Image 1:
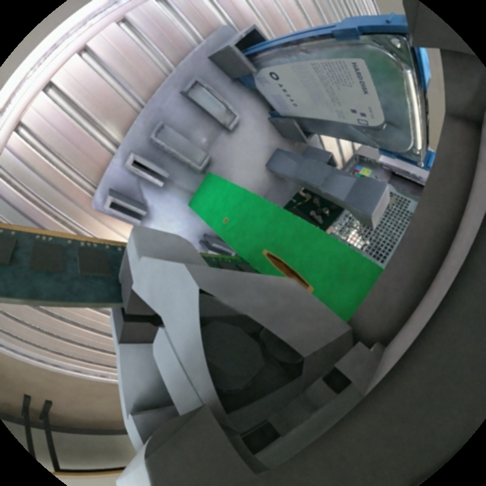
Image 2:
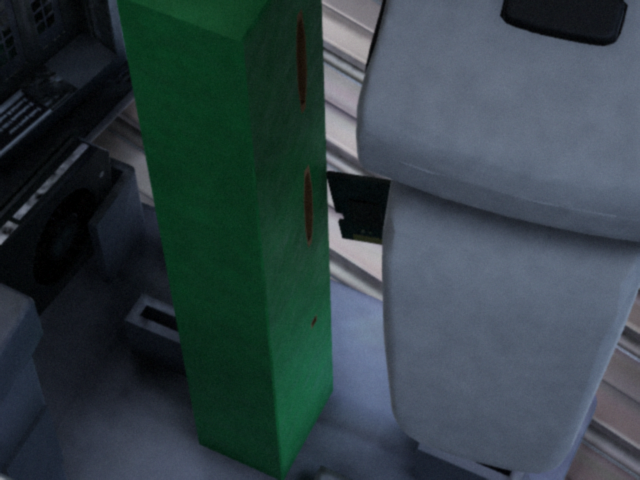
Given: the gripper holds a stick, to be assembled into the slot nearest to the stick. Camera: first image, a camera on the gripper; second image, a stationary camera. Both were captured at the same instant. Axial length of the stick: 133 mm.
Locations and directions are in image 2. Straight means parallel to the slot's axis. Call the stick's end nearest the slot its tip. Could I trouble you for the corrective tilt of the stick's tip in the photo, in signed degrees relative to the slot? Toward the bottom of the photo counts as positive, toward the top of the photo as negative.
-11°

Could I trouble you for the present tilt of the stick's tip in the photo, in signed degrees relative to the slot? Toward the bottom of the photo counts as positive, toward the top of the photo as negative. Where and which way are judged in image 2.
+11°

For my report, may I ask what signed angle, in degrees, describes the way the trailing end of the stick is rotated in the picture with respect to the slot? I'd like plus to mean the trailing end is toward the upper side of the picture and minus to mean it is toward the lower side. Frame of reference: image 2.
+11°

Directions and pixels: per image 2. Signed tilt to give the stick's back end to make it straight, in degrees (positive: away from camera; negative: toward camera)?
+4°

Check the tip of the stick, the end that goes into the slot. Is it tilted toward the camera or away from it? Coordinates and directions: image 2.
Away from it

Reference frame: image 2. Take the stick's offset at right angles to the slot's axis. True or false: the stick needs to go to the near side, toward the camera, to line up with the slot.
True

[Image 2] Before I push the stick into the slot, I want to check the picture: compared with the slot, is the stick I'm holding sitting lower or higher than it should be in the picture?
higher

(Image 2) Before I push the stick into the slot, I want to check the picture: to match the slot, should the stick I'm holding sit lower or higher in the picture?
lower

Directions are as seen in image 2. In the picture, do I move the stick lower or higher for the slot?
Move it lower in the picture.
